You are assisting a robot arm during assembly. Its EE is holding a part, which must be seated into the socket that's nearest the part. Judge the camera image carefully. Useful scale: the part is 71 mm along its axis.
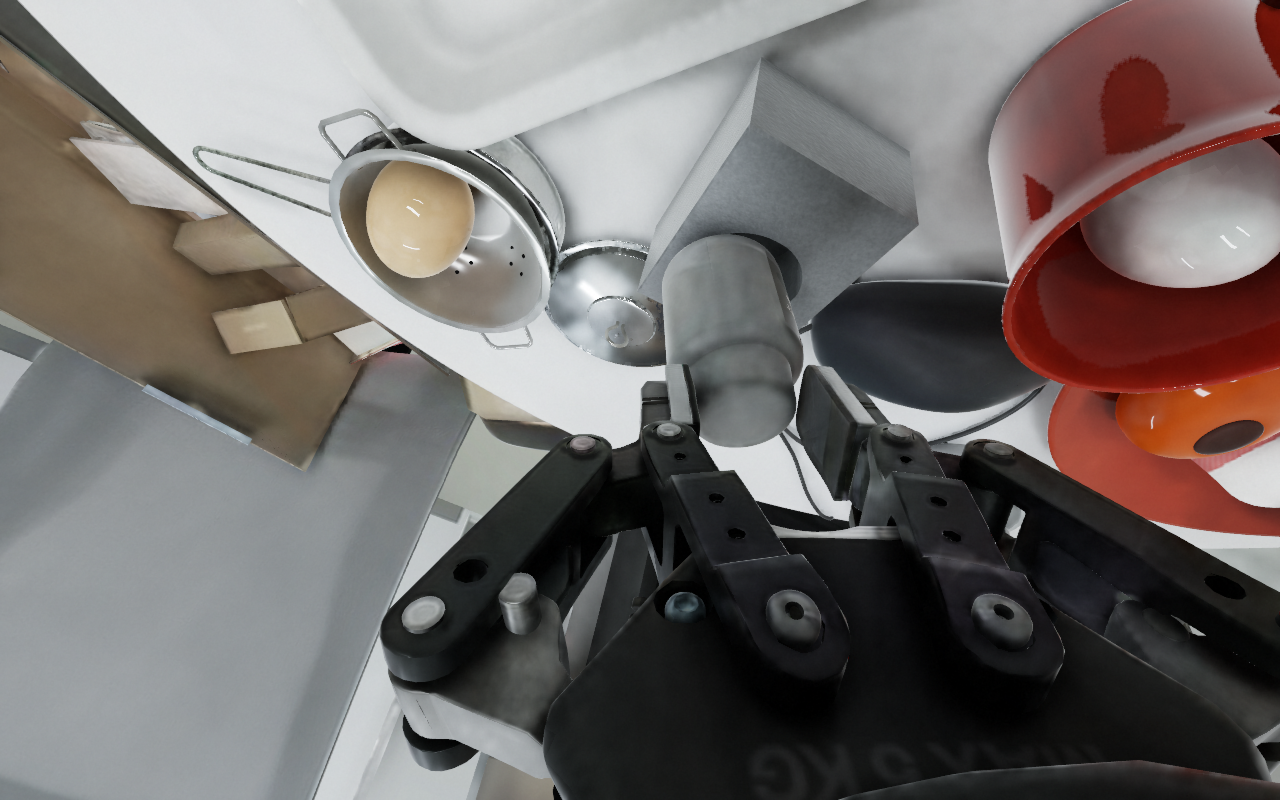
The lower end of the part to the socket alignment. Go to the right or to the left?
right
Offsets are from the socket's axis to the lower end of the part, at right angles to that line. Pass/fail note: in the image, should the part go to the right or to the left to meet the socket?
To the right
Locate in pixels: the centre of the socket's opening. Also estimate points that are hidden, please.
[741, 278]
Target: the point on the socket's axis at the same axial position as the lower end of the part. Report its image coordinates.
[740, 289]
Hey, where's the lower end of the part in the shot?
[719, 282]
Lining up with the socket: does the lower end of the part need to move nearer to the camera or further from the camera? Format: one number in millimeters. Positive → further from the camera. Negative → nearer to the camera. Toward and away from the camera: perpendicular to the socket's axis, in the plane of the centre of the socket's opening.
2.0
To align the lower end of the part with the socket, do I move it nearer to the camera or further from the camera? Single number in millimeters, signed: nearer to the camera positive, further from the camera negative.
-2.0
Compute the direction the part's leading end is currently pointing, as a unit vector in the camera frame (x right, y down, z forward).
[0.00, -0.69, 0.73]
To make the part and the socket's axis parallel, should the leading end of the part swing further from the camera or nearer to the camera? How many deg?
11° nearer
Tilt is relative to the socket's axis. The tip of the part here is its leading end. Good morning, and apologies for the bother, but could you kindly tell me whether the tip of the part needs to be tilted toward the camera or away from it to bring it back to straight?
Toward
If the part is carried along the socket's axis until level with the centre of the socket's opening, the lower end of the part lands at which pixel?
[721, 272]
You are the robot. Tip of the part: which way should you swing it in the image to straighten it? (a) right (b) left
a
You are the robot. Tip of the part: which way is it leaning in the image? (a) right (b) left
b
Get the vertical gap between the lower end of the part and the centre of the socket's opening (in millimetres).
5.8
